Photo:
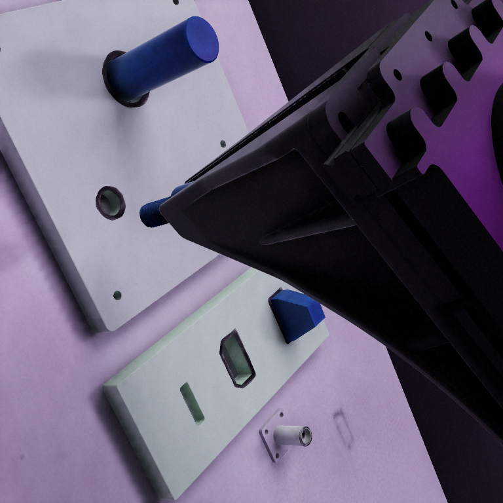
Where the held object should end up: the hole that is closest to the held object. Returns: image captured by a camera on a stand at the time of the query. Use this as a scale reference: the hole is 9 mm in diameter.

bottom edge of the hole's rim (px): [114, 215]
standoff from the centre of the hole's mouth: 24.5 mm
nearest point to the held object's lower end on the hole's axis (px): [155, 188]
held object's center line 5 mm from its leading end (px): [159, 212]
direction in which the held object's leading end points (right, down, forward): [-0.74, 0.15, 0.65]

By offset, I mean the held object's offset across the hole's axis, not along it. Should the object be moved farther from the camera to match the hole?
Yes
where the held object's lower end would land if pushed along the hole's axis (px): [104, 228]
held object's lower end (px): [149, 215]
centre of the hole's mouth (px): [110, 202]
